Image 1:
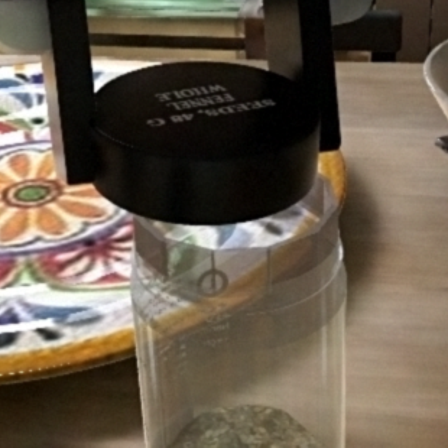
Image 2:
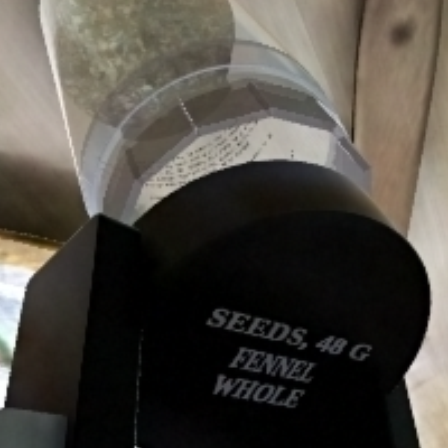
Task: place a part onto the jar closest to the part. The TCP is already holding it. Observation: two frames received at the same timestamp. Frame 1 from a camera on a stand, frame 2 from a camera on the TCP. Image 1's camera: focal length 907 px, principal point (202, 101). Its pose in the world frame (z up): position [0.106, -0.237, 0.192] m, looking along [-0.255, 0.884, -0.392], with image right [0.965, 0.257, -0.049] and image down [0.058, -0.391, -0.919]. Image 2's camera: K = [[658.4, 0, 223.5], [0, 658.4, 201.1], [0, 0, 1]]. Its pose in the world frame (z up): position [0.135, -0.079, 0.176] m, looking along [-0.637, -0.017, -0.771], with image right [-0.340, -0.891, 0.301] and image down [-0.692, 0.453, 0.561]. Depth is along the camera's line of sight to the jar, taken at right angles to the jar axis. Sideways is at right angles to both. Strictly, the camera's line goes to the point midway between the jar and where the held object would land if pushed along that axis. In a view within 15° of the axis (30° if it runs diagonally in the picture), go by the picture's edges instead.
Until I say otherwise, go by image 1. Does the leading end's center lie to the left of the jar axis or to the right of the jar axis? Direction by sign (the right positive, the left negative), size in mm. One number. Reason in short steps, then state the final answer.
Leading end at (202, 163), jar at (234, 197)
Gap along the axis ≈ 4.6 mm
Pushed straight on, it lands at (203, 183)
Its miss has a component of 29.8 px to the left
Scale that way ≈ 4.9 px/mm
Offset = 29.8 / 4.9 = 6.1 mm
=> -6.1
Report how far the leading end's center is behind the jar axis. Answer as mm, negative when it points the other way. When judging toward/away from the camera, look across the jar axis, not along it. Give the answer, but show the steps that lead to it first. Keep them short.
Image 1: leading end at (202, 163), jar at (234, 197)
Image 2: leading end at (248, 297), jar at (249, 232)
Let g be the gap along the axis, d the offset away from image 1's camera, and s the offset to the right in image 1
s ≈ -6.1 mm
In image 1 it looks 7.1 mm out along the axis: 0.87 g + 0.49 d + 0.01 s = 7.1
In image 2 it looks -4.9 mm across the axis (right is positive): -0.98 d - 0.22 s = -4.9
Solving: g = 4.6 mm, d = 6.4 mm
=> 6.4
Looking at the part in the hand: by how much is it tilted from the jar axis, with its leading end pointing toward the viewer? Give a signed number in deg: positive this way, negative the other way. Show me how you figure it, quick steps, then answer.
If it were straight, the part would be seen about 63° from end-on
It's seen about 61° from end-on
Its back end leans 63 - 61 = 2° toward the viewer, so its leading end points away from the viewer
=> -2
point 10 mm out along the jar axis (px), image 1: (232, 152)
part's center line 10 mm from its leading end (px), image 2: (270, 342)
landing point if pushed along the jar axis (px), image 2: (238, 277)
